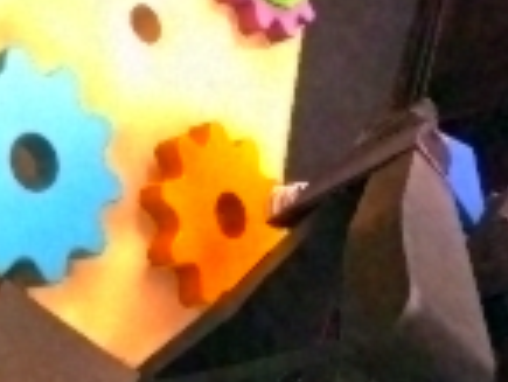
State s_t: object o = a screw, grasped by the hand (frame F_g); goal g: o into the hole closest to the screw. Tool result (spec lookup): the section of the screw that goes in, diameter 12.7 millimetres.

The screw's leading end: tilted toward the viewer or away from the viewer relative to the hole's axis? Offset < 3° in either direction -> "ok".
away

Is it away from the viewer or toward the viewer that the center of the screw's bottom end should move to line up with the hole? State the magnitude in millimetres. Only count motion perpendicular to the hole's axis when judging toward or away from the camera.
0.1 mm away

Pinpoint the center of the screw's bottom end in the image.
(277, 206)

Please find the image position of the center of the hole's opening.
(231, 215)

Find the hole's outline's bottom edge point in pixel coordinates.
(236, 239)

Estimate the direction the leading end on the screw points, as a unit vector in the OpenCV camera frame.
[-0.66, 0.10, 0.74]

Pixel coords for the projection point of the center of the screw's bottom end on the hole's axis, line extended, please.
(277, 205)

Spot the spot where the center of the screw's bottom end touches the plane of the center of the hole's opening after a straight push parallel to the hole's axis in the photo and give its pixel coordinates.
(231, 216)

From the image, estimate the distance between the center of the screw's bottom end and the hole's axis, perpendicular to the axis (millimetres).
0.2
